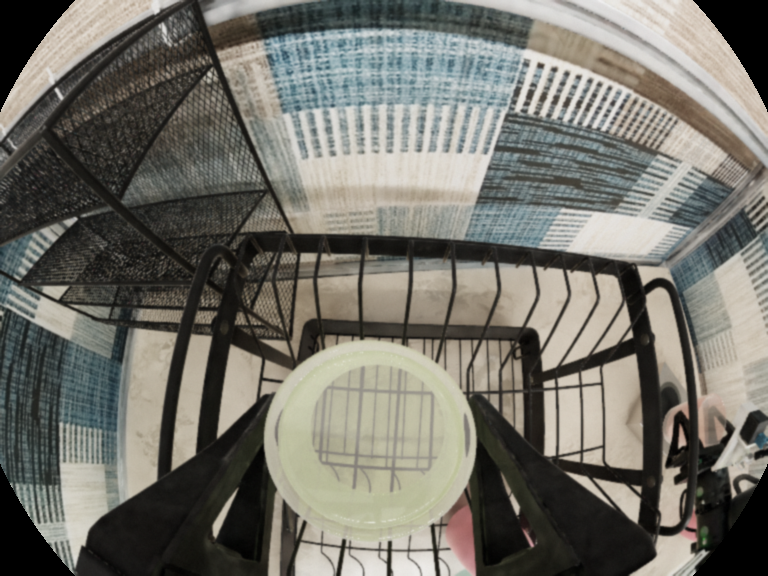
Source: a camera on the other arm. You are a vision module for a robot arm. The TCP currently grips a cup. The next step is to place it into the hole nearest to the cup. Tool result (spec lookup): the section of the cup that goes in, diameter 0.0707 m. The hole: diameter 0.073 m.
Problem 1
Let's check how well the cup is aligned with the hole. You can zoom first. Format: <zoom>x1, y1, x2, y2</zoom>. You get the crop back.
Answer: <zoom>600, 330, 750, 480</zoom>
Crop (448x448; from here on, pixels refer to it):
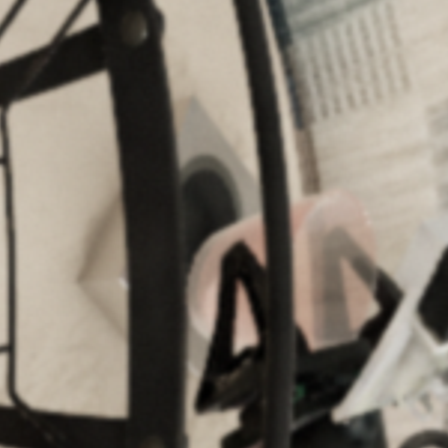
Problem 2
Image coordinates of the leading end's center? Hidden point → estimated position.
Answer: (222, 284)
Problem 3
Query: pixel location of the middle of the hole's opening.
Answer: (205, 231)
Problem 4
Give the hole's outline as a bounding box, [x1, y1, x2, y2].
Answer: [171, 169, 236, 295]
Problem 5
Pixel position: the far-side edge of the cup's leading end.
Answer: (255, 278)
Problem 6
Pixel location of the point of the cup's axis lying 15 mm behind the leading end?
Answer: (238, 283)
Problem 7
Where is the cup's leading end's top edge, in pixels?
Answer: (224, 229)
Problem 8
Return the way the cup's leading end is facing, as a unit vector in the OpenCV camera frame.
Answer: [0.21, 0.39, 0.90]
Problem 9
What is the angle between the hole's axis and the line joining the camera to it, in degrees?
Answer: 54.0 degrees
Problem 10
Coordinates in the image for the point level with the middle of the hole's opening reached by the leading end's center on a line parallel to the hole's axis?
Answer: (201, 286)
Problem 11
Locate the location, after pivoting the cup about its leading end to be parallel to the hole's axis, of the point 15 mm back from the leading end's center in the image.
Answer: (241, 281)
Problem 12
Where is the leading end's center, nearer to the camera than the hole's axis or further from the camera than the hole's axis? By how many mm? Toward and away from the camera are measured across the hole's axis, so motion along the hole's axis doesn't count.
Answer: Hard to tell from this view: somewhere between 7.0 mm nearer and 7.0 mm further. I'd look again from closer, or from another side.
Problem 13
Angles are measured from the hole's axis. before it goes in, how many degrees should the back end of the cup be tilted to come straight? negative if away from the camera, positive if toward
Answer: -11.6°
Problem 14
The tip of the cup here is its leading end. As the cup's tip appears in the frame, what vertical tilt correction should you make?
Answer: Tip tilted down
